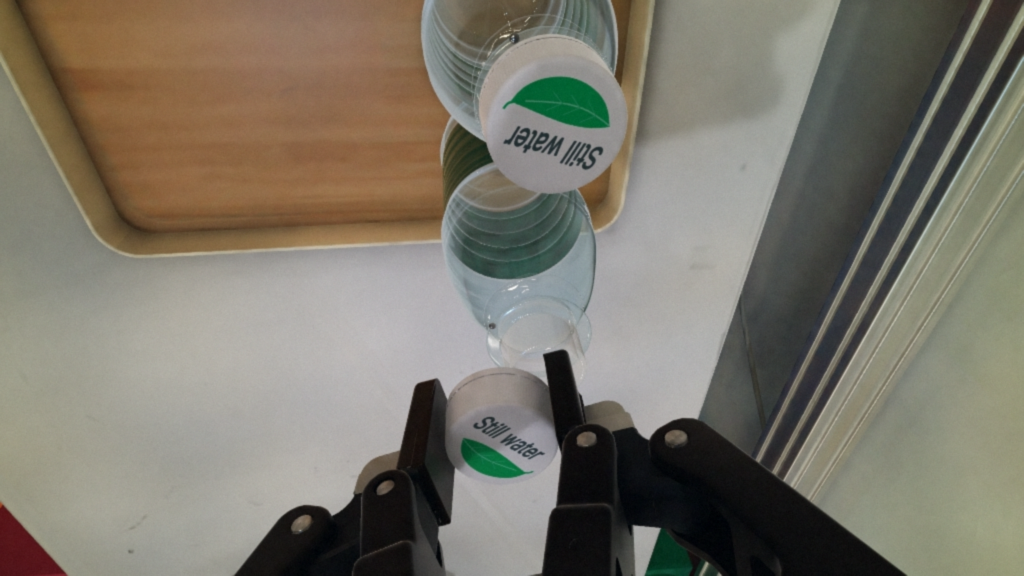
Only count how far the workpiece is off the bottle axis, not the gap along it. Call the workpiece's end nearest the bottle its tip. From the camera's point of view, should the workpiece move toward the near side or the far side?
Toward the near side.
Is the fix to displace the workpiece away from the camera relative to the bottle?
No
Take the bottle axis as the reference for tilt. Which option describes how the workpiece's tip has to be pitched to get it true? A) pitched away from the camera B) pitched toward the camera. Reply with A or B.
B
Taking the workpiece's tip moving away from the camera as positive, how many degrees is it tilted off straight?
7°
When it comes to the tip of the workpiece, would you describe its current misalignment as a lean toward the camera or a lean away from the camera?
Away
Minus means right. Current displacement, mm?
15.4 mm
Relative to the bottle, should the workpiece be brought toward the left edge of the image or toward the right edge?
It should be brought toward the right edge.
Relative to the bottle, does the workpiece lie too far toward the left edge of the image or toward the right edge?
It lies too far toward the left edge.
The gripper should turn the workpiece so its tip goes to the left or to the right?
So the tip goes to the left.
